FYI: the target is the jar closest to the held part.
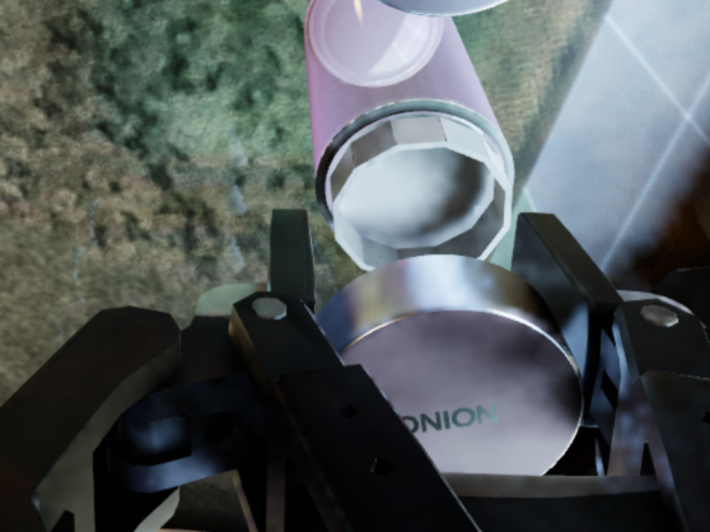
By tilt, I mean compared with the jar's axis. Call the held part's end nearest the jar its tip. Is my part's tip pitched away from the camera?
Yes.
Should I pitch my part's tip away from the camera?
No.
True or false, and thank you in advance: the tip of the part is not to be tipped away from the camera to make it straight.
True
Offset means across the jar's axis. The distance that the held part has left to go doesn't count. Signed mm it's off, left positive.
4.4 mm
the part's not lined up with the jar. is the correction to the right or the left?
to the right
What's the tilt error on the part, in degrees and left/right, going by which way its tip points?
2.1° left
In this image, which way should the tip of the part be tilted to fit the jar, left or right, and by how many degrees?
Right, 2.1 degrees
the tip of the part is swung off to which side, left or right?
left
